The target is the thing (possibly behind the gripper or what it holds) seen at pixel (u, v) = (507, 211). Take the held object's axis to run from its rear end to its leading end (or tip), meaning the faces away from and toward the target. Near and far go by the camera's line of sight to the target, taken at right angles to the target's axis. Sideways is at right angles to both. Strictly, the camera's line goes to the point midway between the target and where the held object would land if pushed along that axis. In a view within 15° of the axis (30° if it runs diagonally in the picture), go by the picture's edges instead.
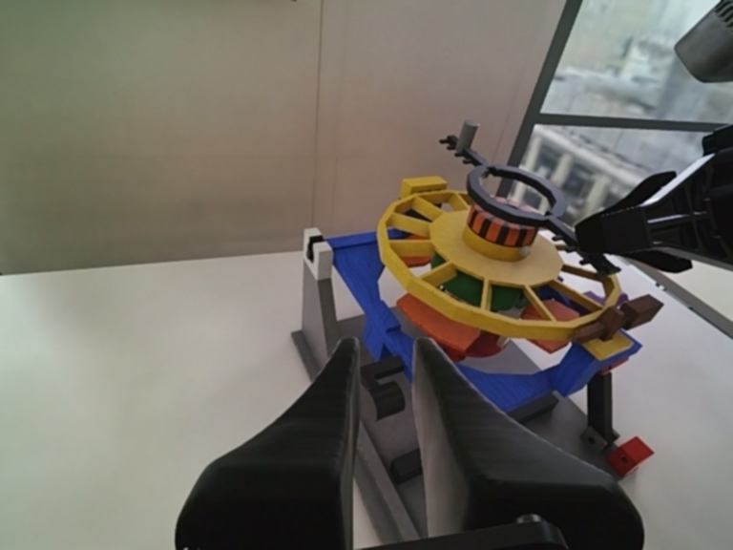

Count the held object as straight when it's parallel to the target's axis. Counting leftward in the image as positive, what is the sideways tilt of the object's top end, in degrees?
-4°
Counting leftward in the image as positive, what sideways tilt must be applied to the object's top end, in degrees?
4°
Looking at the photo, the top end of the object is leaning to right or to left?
right
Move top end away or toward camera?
away
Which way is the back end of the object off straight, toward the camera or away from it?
Toward the camera, by 6°.
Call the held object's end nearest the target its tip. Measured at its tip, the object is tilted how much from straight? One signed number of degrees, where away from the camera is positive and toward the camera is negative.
+6°
